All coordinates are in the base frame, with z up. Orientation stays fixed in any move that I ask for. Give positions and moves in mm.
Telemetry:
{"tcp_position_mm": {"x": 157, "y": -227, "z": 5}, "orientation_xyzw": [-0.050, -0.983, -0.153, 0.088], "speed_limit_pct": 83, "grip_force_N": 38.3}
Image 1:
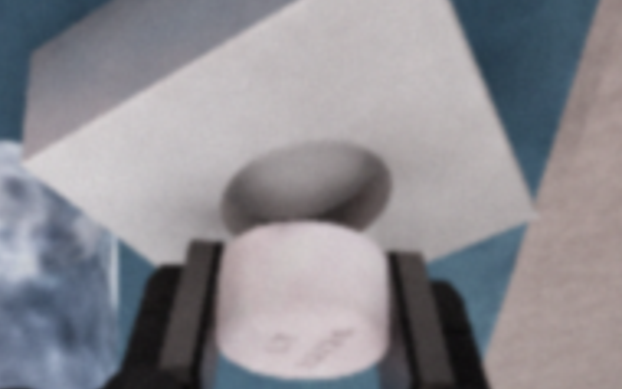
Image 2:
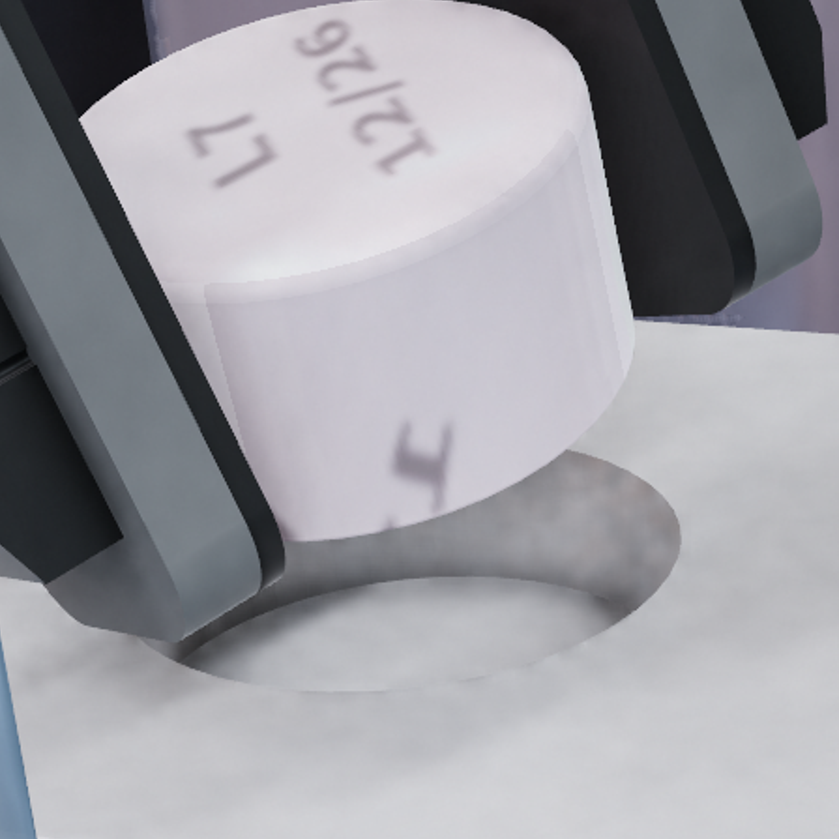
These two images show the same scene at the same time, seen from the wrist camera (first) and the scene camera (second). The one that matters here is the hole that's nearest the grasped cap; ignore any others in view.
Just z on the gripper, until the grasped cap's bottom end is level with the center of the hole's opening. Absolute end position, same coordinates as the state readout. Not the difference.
{"x": 157, "y": -227, "z": -9}
